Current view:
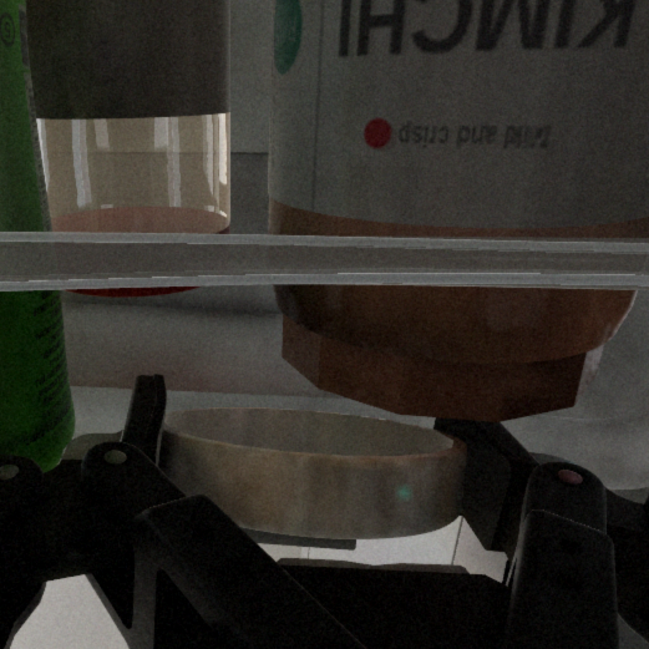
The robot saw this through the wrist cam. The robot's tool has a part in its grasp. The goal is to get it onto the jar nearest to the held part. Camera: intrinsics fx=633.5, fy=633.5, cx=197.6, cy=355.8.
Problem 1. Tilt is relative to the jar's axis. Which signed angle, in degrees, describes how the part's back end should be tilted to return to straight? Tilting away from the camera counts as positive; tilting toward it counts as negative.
+21°
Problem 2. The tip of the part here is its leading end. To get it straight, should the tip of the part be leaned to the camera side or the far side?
Lean it 21° to the camera side.
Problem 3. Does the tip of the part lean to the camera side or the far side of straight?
It leans to the far side, by 21°.
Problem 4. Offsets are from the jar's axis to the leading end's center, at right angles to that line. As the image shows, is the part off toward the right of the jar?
No
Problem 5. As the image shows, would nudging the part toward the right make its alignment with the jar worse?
No
